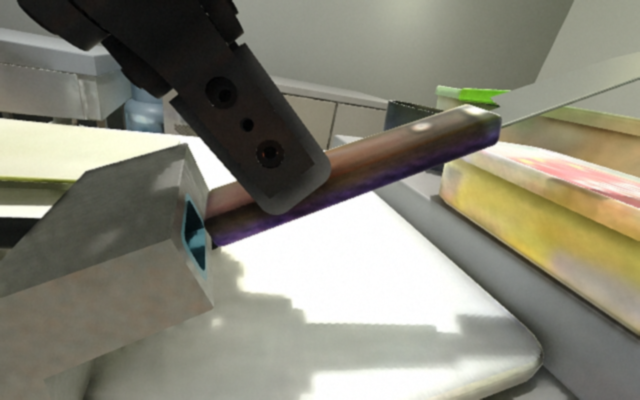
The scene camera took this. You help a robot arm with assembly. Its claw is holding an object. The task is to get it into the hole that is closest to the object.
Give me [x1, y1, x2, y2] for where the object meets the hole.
[180, 70, 440, 330]
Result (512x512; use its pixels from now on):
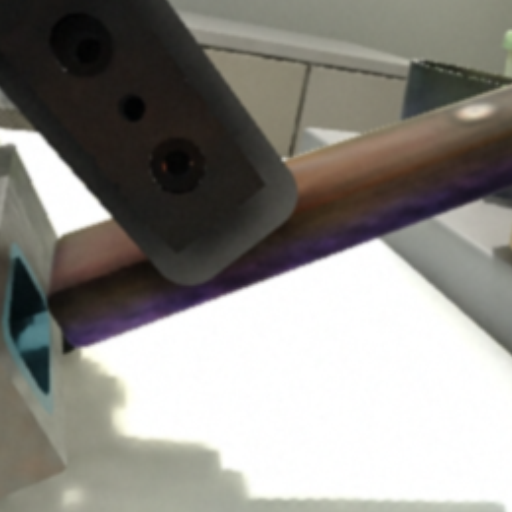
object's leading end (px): [59, 292]
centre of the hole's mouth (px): [31, 321]
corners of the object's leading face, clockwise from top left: [49, 236], [76, 282], [71, 356], [38, 306]
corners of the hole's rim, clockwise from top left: [16, 249], [49, 311], [49, 404], [7, 334]
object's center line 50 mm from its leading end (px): [348, 190]
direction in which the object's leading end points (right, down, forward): [-0.94, 0.34, -0.09]
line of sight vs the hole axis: 76.6°
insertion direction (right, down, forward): [-0.92, 0.33, -0.20]
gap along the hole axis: 2.3 mm
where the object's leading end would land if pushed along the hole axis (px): [45, 297]
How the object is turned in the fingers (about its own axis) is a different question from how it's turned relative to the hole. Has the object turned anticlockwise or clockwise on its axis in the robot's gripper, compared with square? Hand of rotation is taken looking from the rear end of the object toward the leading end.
anticlockwise
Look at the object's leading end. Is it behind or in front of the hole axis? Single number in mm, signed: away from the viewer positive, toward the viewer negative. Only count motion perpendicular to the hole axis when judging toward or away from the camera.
13.0
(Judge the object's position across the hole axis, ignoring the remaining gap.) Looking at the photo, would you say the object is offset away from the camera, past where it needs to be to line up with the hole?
Yes
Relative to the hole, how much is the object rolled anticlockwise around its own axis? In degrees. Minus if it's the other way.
2.0
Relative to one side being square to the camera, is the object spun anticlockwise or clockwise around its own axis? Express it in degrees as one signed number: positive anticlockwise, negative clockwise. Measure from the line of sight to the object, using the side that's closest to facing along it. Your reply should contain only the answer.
31.4
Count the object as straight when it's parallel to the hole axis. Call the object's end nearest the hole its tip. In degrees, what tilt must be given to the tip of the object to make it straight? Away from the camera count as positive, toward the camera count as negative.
-6.5°
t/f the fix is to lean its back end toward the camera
false
